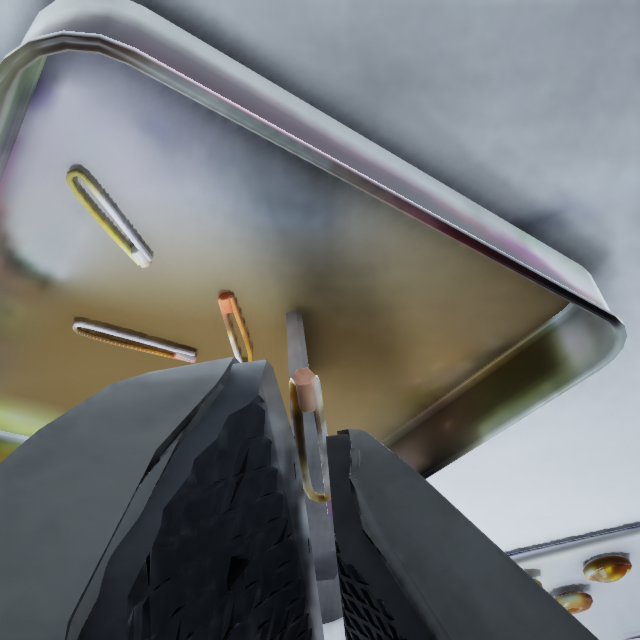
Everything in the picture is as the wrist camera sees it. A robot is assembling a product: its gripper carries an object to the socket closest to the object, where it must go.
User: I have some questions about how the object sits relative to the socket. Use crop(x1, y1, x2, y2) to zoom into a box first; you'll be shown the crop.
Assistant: crop(150, 280, 470, 600)
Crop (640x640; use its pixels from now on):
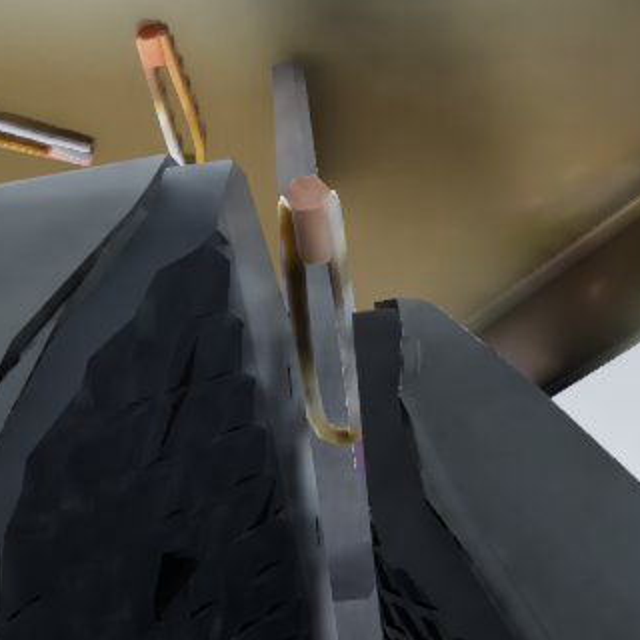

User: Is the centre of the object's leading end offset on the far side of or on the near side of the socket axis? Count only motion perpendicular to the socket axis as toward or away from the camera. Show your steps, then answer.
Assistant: Leading end at (343,441), socket at (332,573)
Gap along the axis ≈ 13.1 mm
Pushed straight in, it lands at (352,514)
Its miss has a component of 54.6 px to the far side
Scale that way ≈ 13.46 px/mm
Offset = 54.6 / 13.46 = 4.1 mm
Answer: far side

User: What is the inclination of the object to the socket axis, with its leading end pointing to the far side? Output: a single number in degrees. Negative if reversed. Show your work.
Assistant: Leading end at (343,441)
20 mm back along its center line: (322,286)
If it were straight, that would be at (325,287)
The difference has a component of 1.5 px to the far side
At about 15.74 px/mm, that's 1.5 / 15.74 = 0.1 mm
Its rear end leans asin(0.1 / 20) = 0° that way
Answer: 0

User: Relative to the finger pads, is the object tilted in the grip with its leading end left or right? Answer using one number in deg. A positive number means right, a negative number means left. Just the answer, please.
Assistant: -1
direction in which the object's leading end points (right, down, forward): [0.06, 0.65, 0.76]
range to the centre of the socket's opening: 9.6 cm
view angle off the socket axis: 19°
